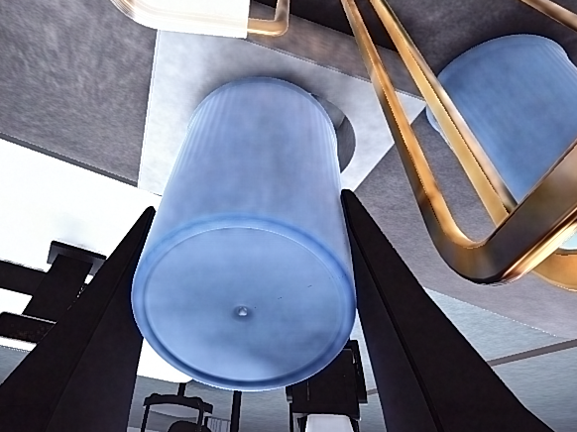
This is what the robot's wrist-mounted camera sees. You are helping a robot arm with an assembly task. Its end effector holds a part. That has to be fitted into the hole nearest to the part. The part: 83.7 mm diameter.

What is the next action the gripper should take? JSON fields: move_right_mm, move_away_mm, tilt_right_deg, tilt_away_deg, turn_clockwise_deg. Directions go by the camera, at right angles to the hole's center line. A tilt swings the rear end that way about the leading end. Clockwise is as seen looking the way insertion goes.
{"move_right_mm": 13.3, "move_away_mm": 11.5, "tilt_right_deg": -1, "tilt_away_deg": 23, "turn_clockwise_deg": 0}
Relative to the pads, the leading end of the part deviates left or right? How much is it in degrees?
0°
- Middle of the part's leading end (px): (260,152)
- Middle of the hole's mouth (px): (283,148)
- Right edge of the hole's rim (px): (354,152)
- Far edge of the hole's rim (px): (279,192)
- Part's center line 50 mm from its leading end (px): (255,197)
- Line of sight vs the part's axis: 22°
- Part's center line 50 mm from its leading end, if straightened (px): (252,232)
